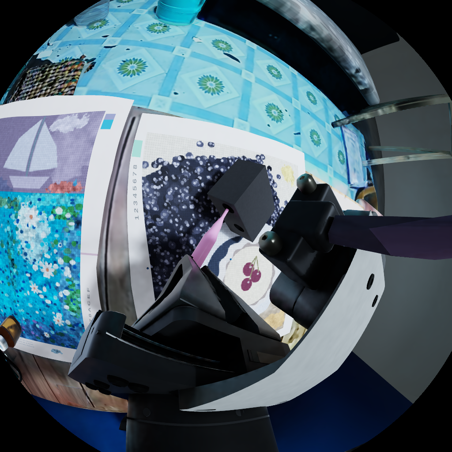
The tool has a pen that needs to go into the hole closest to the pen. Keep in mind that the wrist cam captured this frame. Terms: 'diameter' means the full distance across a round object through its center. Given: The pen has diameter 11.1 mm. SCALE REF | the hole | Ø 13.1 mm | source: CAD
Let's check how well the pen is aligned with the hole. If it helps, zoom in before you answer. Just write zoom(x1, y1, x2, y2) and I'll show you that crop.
zoom(160, 180, 260, 280)
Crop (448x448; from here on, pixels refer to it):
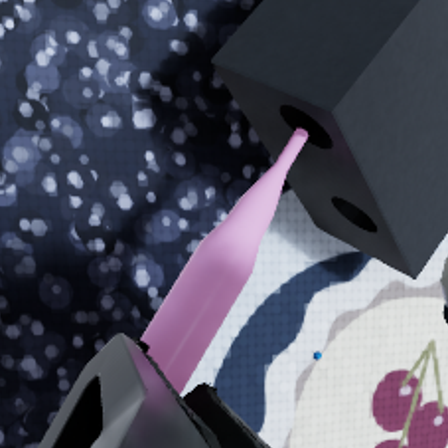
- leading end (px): [302, 132]
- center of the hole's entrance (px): [305, 127]
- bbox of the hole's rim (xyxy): [279, 104, 332, 149]
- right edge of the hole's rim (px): [332, 148]
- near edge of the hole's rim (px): [312, 118]
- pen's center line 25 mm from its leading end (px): [239, 236]
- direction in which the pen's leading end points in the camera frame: [0.47, -0.80, 0.37]
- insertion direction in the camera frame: [0.59, -0.77, 0.25]
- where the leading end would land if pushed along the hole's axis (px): [306, 127]
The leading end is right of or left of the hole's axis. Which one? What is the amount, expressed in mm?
0 mm
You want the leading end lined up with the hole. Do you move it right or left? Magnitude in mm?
0 mm
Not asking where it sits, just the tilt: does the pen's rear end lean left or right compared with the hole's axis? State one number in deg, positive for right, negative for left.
6.1
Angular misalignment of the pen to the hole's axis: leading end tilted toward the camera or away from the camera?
away
